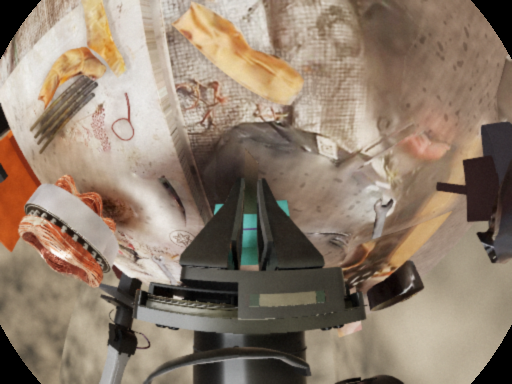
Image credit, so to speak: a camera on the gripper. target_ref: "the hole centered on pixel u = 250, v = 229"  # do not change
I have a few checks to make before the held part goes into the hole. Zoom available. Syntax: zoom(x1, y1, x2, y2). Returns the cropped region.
zoom(180, 160, 280, 260)
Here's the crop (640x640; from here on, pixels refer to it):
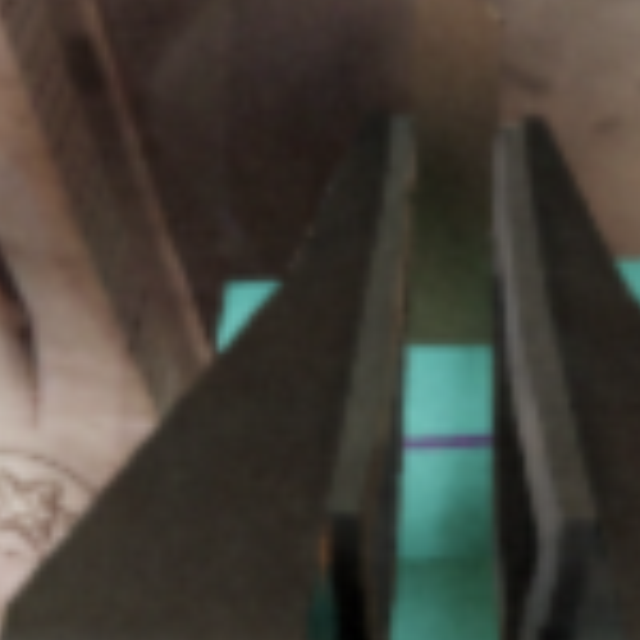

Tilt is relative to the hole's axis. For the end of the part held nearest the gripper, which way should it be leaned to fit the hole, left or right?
left

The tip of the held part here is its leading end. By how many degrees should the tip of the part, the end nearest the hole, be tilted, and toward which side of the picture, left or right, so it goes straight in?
6.1° to the right

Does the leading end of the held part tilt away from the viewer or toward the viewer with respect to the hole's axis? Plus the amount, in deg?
Away, 1.3 degrees

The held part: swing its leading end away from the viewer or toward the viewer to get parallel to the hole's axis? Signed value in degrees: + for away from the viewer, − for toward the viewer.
-1.3

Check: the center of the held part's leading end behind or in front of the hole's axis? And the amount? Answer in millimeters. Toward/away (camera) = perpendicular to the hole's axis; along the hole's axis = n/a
Behind, 9 mm

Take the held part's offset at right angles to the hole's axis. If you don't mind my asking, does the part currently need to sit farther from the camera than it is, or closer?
closer

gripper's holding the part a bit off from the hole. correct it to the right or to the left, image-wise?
to the left

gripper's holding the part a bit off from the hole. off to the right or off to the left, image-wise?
to the right
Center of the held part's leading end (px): (447, 344)
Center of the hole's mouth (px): (450, 442)
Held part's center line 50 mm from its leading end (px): (450, 45)
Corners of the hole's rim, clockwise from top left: (404, 439), (497, 434), (497, 445), (403, 449)
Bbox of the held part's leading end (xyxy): [402, 342, 491, 347]
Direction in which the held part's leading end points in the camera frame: [-0.03, 0.73, 0.68]
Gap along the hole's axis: 10 mm
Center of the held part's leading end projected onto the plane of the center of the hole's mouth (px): (454, 391)
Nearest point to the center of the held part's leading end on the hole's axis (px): (442, 396)
